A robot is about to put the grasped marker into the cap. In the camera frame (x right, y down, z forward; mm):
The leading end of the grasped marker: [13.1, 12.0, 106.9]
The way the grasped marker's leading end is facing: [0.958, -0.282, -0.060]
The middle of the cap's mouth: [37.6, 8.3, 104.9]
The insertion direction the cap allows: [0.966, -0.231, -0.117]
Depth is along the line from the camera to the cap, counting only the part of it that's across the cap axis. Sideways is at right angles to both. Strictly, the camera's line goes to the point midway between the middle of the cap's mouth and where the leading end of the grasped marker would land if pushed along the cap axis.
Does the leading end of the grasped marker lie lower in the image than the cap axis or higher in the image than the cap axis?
Higher
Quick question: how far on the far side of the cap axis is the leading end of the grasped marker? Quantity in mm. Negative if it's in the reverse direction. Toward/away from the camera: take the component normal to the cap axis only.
-1
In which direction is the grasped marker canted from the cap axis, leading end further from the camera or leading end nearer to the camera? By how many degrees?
3° further
